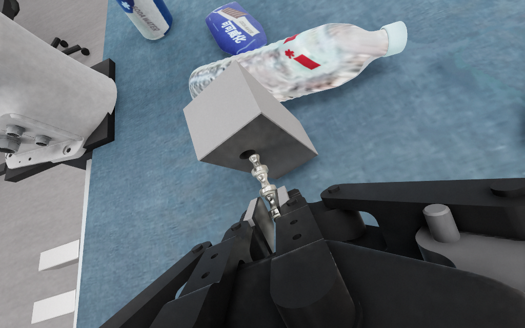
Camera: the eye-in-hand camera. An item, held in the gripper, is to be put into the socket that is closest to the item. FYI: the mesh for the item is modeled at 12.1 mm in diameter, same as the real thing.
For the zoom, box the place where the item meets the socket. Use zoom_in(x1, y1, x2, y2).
zoom_in(220, 130, 320, 230)
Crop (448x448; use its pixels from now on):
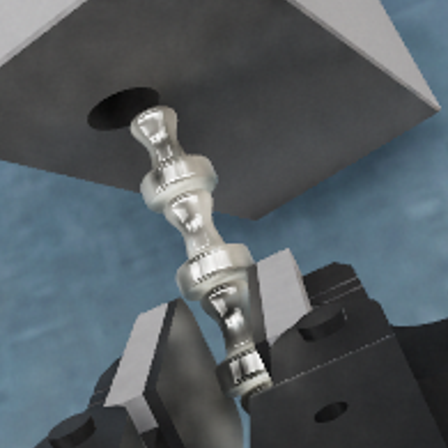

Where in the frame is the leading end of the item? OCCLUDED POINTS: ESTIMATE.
(150, 114)

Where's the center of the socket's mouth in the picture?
(123, 109)

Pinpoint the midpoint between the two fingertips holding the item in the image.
(244, 357)

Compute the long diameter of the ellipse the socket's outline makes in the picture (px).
77 px

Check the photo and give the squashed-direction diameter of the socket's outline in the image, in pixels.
35 px

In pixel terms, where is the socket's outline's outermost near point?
(116, 92)

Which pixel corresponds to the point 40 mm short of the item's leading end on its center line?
(242, 336)

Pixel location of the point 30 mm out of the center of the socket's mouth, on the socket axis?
(189, 269)

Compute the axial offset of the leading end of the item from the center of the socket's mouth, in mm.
3.0 mm

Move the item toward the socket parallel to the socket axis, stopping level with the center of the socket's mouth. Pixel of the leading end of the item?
(143, 99)

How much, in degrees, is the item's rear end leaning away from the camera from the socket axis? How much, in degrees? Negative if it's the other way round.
0

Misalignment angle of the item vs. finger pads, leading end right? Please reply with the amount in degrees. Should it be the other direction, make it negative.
-1
